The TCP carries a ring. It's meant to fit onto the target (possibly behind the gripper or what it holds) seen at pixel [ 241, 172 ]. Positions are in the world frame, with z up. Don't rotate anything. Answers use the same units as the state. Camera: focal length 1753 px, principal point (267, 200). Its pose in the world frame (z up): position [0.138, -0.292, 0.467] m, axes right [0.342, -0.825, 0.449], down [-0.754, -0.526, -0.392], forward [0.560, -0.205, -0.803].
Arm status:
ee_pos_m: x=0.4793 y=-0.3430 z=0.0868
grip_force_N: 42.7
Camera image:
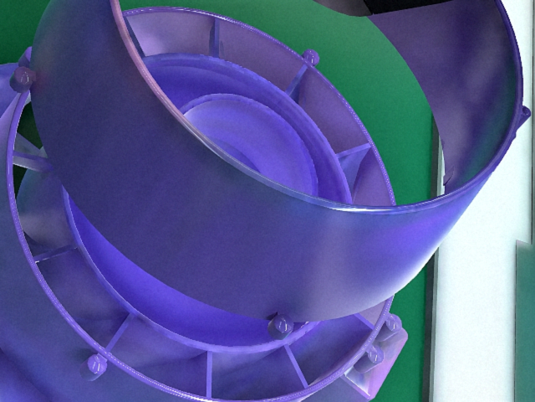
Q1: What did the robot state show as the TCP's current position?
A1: x=0.4793 y=-0.3430 z=0.0868

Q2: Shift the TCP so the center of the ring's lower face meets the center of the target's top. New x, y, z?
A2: x=0.4725 y=-0.3508 z=0.0725

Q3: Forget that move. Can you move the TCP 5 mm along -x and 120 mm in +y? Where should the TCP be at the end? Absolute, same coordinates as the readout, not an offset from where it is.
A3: x=0.4743 y=-0.2230 z=0.0868
